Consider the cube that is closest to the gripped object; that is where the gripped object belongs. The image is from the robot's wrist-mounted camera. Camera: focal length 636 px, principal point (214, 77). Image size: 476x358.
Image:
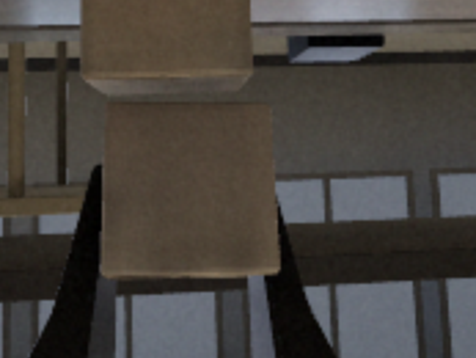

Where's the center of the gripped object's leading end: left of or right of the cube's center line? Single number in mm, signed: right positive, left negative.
2.2
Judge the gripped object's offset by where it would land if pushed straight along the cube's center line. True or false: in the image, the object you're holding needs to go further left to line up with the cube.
True
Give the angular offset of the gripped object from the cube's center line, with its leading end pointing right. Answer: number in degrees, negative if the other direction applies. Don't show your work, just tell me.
1
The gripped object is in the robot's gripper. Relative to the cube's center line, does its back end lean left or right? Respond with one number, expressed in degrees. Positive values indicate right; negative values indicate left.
-1
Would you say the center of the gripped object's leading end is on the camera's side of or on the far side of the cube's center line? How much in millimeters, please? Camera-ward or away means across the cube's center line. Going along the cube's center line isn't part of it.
Unclear from this view: probably between 5.0 mm to the camera's side and 14.0 mm to the far side. A closer look or another angle would help.
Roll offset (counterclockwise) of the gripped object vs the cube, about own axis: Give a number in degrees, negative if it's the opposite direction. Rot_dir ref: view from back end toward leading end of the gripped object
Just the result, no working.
-5
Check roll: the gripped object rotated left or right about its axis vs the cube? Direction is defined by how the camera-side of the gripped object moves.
right
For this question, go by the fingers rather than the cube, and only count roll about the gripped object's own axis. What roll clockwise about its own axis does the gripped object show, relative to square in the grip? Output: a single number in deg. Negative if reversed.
6
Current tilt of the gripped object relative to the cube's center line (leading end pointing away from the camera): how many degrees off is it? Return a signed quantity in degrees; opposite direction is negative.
11
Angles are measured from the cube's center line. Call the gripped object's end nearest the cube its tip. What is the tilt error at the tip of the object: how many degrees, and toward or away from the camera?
11° away from the camera
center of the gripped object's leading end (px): (182, 121)
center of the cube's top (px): (169, 87)
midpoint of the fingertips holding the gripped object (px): (186, 176)
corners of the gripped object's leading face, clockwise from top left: (104, 99), (272, 102), (242, 139), (108, 137)
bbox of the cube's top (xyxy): [79, 75, 256, 97]
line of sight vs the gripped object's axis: 76 deg
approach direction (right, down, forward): [-0.03, -0.99, 0.13]
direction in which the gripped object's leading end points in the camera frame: [-0.02, -0.95, 0.31]
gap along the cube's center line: 6.4 mm
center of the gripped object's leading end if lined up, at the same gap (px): (170, 120)
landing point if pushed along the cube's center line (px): (181, 89)
